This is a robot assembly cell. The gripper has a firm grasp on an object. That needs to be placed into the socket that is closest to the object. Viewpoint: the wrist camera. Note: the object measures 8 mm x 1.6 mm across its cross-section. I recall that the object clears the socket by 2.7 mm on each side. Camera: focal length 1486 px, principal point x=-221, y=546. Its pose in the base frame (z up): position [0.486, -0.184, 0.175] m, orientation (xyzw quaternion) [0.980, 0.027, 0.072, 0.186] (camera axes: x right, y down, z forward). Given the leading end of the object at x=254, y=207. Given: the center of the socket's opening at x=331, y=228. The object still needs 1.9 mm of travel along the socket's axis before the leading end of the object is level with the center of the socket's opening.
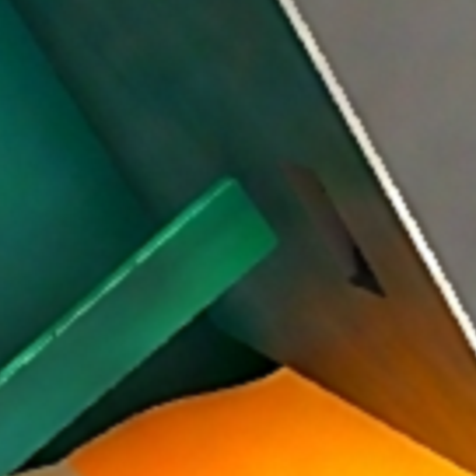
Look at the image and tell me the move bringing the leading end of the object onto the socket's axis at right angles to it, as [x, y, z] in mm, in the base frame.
[1.2, -1.3, 9.3]
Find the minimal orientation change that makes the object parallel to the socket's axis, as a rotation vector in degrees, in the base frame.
[-2, 2, -5]
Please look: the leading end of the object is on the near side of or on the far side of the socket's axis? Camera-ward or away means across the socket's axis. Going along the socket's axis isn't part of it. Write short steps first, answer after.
Leading end at x=254, y=207, socket at x=331, y=228
Gap along the axis ≈ 1.9 mm
Pushed straight in, it lands at x=272, y=194
Its miss has a component of 26.1 px to the far side
Scale that way ≈ 3.34 px/mm
Offset = 26.1 / 3.34 = 7.8 mm
Answer: Far side
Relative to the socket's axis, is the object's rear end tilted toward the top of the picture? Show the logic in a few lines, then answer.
Leading end at x=254, y=207
20 mm back along its center line: x=79, y=359
If it were straight, that would be at x=70, y=346
The difference has a component of 15.3 px toward the bottom of the picture
At about 11.03 px/mm, that's 15.3 / 11.03 = 1.4 mm
Its rear end leans asin(1.4 / 20) = 4° that way, so its leading end points toward the top of the picture
Answer: No
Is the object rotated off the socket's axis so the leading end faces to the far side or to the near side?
Near side
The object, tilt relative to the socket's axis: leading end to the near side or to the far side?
Near side
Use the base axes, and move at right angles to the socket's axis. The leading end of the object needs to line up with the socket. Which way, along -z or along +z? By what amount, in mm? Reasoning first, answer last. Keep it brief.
Move toward the bottom of the picture ≈ 5.3 mm, along [0.61, -0.68, 0.40]
Move to the far side ≈ -7.8 mm, along [0.27, -0.30, -0.92]
z: 5.3 × 0.4 + -7.8 × -0.92 = 9.3 mm
Answer: +z, 9.3 mm
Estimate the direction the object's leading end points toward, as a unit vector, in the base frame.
[0.68, 0.73, 0.04]
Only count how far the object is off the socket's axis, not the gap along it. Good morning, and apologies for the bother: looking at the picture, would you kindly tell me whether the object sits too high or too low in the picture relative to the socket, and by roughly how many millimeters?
Too high, by 5.3 mm
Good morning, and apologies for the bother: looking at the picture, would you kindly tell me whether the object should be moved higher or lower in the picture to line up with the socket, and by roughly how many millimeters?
Lower, by 5.3 mm
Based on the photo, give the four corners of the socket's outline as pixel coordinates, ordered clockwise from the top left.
x=275, y=157, x=313, y=169, x=388, y=299, x=347, y=282
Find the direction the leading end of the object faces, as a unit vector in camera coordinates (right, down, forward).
[0.74, -0.65, -0.20]
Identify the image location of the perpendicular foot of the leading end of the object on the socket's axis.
x=312, y=242
